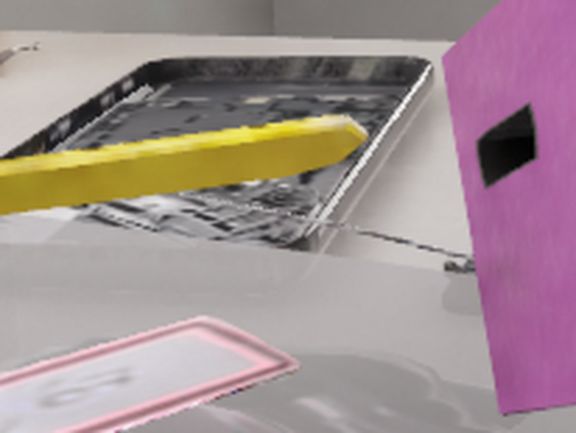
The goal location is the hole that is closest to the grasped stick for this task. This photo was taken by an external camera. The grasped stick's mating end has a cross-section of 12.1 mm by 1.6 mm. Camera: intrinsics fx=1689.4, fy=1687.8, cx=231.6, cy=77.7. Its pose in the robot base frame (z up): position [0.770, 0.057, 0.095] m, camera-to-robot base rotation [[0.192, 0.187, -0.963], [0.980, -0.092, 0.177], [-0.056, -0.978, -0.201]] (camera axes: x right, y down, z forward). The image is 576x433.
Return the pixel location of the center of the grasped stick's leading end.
(364, 138)
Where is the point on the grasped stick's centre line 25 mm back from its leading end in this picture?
(74, 173)
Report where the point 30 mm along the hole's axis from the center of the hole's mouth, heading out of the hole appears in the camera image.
(162, 183)
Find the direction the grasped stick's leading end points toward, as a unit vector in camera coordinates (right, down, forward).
[0.98, -0.11, 0.17]
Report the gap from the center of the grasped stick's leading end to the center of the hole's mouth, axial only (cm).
1.20 cm
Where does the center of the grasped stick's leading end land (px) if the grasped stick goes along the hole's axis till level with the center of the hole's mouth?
(498, 125)
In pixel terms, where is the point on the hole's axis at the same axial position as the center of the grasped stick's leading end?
(371, 161)
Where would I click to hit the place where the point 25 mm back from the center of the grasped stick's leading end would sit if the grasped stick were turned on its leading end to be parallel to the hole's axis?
(74, 168)
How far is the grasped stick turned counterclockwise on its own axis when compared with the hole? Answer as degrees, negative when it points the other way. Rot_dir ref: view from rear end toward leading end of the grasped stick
8
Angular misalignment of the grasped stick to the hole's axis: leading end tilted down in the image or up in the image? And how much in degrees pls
Up, 1°
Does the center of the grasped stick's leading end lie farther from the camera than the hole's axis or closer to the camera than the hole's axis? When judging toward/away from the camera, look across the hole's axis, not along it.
Farther
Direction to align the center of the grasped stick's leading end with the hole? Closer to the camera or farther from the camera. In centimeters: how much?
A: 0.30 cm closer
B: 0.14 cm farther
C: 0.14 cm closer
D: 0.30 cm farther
C
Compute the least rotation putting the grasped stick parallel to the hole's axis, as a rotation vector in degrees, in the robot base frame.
[-1, 0, 0]
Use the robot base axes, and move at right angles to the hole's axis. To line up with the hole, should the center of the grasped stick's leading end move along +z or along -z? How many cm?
-z, 0.16 cm
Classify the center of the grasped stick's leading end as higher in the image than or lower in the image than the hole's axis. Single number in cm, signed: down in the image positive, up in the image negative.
-0.20
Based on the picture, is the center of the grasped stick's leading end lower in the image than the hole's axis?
No
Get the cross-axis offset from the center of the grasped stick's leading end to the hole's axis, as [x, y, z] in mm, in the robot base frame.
[1.8, 0.0, -1.6]
